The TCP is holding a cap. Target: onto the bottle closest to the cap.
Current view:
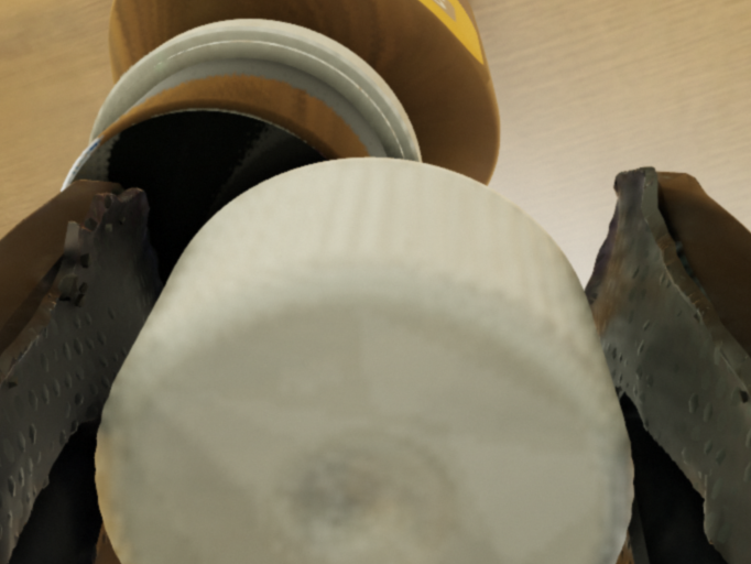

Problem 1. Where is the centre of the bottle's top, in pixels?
(216, 268)
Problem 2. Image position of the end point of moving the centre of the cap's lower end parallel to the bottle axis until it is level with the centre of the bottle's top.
(378, 328)
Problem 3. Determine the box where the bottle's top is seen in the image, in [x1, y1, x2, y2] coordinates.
[47, 101, 387, 411]
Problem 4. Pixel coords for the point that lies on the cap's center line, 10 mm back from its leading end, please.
(366, 451)
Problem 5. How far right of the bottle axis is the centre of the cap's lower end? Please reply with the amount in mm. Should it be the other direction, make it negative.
12.7
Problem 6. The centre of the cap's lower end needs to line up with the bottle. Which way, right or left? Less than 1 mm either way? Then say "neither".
left
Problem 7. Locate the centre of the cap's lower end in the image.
(374, 363)
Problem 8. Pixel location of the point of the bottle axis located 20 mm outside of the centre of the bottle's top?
(132, 430)
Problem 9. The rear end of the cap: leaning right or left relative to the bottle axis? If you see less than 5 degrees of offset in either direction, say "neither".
neither
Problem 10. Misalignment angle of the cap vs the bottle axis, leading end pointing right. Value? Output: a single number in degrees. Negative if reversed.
-1
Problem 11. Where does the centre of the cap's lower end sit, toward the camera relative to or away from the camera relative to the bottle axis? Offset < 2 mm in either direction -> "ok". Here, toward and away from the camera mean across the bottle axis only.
ok
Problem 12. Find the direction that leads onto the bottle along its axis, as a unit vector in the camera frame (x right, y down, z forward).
[0.06, -0.39, 0.92]
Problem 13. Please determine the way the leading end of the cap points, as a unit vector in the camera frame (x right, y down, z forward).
[0.04, -0.39, 0.92]
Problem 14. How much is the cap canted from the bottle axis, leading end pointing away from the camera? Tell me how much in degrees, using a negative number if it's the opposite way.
0
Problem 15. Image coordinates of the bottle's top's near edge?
(258, 108)
